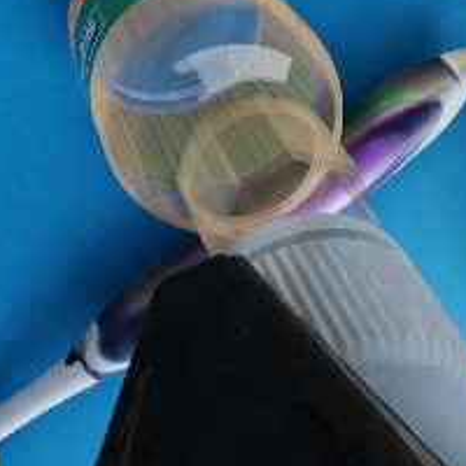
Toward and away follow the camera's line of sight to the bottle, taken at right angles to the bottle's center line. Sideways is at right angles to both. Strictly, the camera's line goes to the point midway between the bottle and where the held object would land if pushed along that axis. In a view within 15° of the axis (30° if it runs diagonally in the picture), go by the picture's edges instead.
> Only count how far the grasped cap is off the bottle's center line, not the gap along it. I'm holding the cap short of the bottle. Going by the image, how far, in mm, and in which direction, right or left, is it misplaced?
5.8 mm, left
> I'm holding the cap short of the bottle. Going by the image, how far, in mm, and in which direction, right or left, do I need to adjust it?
5.8 mm, right
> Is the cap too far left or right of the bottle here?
left
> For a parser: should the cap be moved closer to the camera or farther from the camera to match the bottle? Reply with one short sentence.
It should be moved farther from the camera.
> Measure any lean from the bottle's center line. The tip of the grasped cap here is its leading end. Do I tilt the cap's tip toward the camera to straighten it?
No.
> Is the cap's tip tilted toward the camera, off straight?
Yes.
